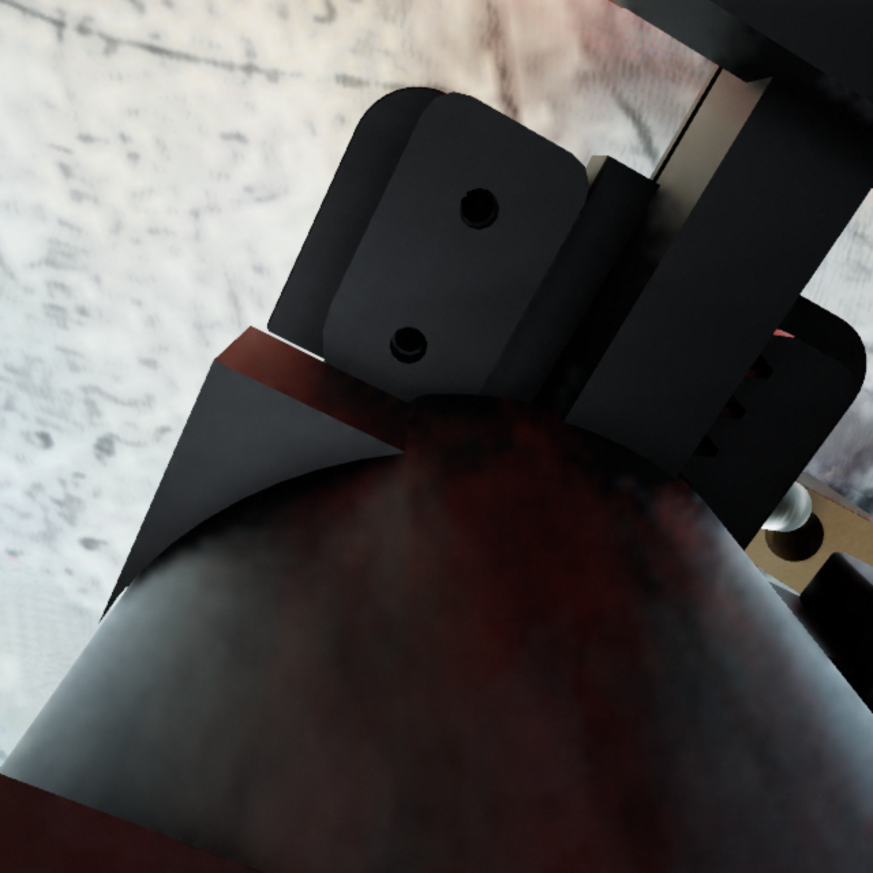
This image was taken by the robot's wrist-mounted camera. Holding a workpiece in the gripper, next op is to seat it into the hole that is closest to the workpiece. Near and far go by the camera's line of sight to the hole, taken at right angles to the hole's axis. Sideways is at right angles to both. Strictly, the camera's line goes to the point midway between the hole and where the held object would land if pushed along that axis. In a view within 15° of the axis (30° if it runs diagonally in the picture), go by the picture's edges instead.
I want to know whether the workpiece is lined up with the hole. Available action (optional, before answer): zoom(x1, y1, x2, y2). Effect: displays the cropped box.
zoom(683, 400, 873, 590)
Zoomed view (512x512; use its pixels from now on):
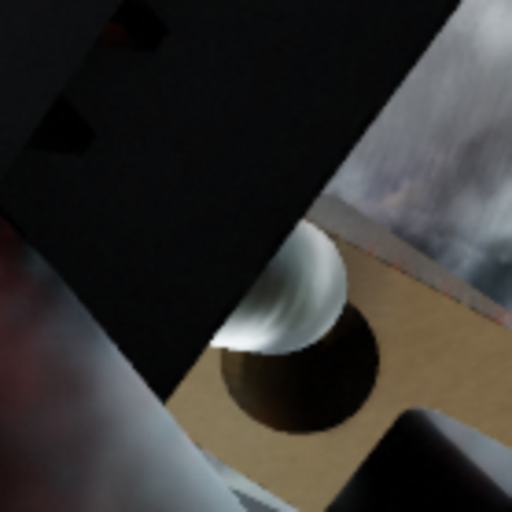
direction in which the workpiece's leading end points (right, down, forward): [0.64, 0.14, 0.76]
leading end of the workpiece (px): (271, 283)
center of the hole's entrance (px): (297, 358)

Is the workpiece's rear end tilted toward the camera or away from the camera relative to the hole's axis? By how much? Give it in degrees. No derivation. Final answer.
5° toward
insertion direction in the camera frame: [0.67, 0.24, 0.70]
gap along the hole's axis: 4 mm
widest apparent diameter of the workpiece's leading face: 151 px
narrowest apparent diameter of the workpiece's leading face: 140 px
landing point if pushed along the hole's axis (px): (280, 287)

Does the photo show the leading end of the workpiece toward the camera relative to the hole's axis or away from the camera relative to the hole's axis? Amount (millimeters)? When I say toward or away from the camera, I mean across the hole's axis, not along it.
7 mm away

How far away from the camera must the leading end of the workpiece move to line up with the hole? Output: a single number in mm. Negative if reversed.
-7
